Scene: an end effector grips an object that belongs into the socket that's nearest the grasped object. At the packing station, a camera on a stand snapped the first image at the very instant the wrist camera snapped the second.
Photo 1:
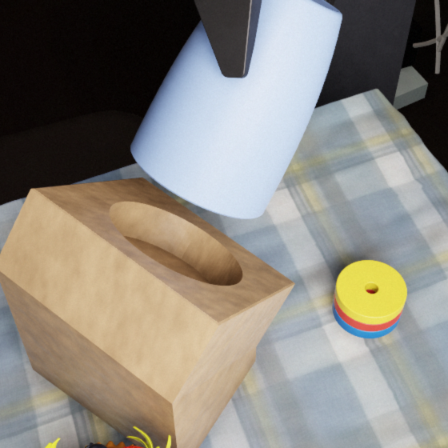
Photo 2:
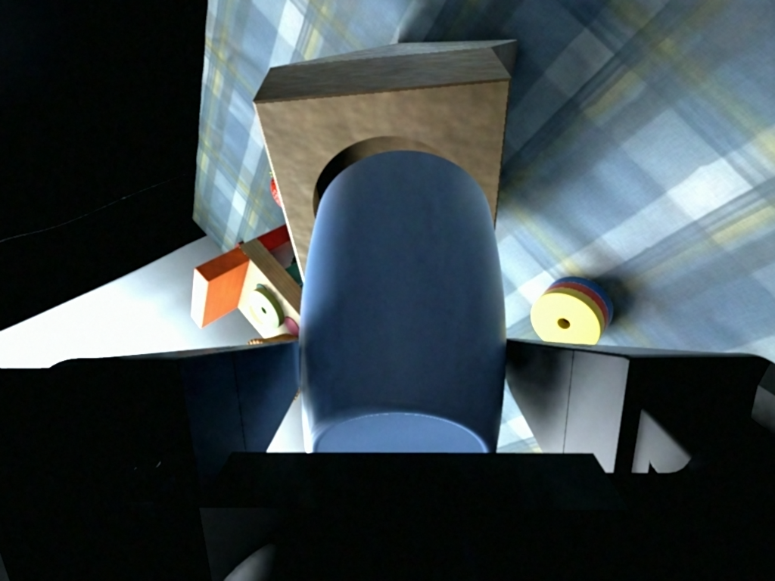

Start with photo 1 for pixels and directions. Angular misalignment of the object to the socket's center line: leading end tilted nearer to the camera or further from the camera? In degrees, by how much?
further, 3°
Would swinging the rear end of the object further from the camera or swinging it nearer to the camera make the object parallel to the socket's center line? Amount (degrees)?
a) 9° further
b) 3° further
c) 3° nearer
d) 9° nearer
b
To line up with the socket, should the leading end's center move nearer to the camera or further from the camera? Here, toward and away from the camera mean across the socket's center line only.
nearer
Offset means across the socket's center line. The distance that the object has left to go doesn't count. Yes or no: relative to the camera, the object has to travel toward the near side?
Yes
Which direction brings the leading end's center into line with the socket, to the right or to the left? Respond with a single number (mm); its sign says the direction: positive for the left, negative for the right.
-6.4
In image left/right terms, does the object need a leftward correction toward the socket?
No
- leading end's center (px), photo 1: (197, 178)
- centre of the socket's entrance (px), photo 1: (177, 241)
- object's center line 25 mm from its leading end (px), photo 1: (219, 137)
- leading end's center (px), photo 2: (403, 230)
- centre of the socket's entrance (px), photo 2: (388, 208)
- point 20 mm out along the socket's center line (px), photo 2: (389, 231)
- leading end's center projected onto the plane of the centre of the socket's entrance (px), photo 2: (400, 192)
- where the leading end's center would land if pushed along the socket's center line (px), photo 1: (169, 230)
